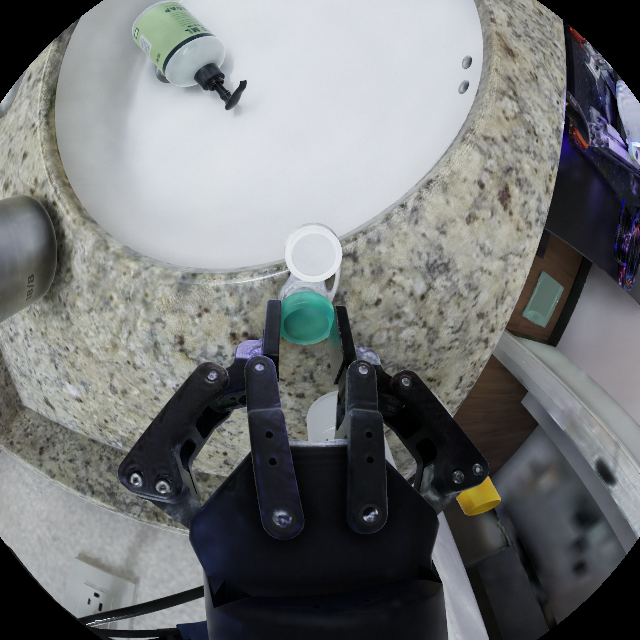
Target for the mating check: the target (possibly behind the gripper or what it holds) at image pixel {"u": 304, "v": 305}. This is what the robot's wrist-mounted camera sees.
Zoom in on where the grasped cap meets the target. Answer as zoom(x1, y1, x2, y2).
zoom(250, 260, 350, 360)
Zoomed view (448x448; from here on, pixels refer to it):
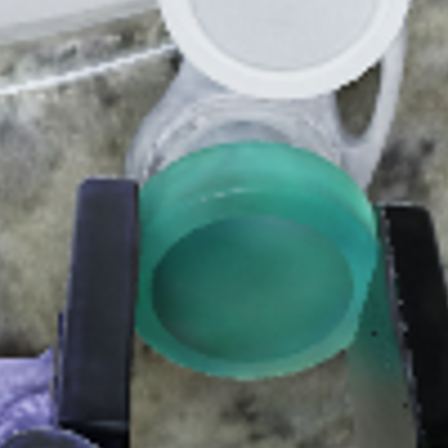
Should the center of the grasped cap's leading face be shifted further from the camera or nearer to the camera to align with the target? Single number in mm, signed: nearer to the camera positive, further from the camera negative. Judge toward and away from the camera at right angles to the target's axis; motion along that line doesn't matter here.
-0.1
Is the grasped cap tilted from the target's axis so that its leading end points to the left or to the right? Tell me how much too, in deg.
2 deg right
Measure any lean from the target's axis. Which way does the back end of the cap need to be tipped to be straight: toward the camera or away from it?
The back end needs to be tipped toward the camera.
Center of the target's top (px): [245, 205]
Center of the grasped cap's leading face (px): [249, 241]
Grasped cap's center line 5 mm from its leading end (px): [250, 269]
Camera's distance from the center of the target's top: 15.5 cm
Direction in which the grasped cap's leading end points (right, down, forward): [-0.08, -0.68, 0.73]
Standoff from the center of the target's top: 11.2 mm
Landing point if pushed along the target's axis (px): [245, 204]
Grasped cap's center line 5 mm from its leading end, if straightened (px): [251, 259]
